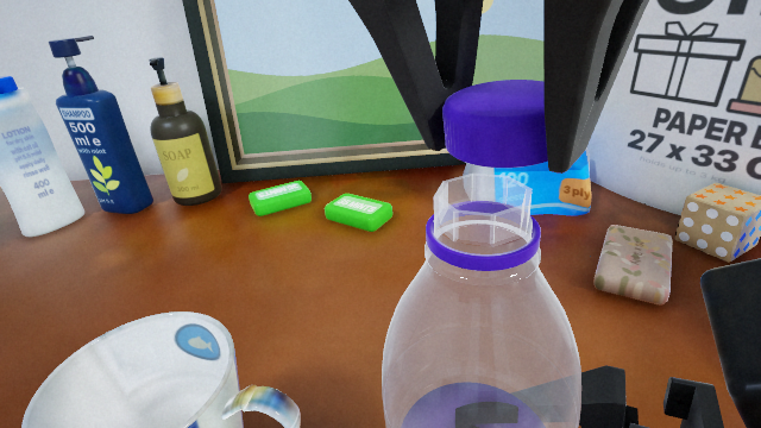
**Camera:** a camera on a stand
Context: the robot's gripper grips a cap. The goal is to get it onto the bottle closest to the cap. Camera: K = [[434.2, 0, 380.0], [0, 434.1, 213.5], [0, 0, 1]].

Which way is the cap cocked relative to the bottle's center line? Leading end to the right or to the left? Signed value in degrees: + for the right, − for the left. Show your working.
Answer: Leading end at (505, 141)
10 mm back along its center line: (506, 102)
If it were straight, that would be at (508, 101)
The difference has a component of 1.7 px to the left
At about 4.39 px/mm, that's 1.7 / 4.39 = 0.4 mm
Its upper end leans asin(0.4 / 10) = 2° that way, so its leading end points to the right
Final answer: 2
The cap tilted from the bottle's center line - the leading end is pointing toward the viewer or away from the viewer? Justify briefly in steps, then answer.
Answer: If it were straight, the cap would be seen about 70° from end-on
It's seen about 67° from end-on
Its upper end leans 70 - 67 = 3° toward the viewer, so its leading end points away from the viewer
Final answer: Away
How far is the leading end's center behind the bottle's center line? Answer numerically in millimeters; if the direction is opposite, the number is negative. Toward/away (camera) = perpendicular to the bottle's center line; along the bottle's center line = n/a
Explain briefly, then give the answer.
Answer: Leading end at (505, 141), bottle at (482, 192)
Gap along the axis ≈ 11.1 mm
Pushed straight on, it lands at (503, 182)
Its miss has a component of 11.0 px away from the viewer
Scale that way ≈ 1.69 px/mm
Offset = 11.0 / 1.69 = 6.5 mm
Final answer: 6.5
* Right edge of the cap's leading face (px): (570, 139)
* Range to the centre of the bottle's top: 11.2 cm
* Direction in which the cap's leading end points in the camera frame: [0.13, 0.84, 0.52]
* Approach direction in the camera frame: [0.08, 0.87, 0.48]
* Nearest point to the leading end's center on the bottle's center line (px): (484, 150)
